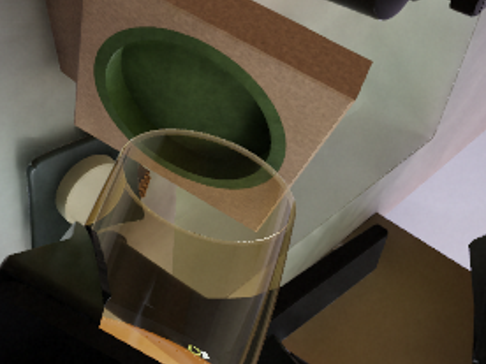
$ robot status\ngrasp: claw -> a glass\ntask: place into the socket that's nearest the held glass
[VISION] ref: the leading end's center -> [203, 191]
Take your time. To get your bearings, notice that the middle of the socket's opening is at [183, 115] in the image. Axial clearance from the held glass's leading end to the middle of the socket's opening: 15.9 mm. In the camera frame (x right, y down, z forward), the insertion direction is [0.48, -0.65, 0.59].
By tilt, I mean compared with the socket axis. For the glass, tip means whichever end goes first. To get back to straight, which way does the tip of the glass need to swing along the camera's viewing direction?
Toward the camera
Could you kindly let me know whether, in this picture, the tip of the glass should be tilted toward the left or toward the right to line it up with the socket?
The tip should be tilted toward the right.
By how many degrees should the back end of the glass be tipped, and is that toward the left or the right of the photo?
9°, toward the left.
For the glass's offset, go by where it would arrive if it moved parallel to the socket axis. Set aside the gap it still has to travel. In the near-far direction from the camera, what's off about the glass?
It's too far from the camera.
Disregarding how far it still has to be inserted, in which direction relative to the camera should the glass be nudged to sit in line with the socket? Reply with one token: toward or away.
toward
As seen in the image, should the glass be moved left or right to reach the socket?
Left
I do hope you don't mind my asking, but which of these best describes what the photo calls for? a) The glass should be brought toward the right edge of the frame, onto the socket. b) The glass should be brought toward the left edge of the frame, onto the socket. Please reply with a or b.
b
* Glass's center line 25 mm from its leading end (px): [183, 246]
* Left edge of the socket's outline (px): [107, 66]
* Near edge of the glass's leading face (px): [238, 143]
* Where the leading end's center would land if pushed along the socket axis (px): [221, 161]
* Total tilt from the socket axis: 10 deg
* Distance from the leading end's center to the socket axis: 25.8 mm
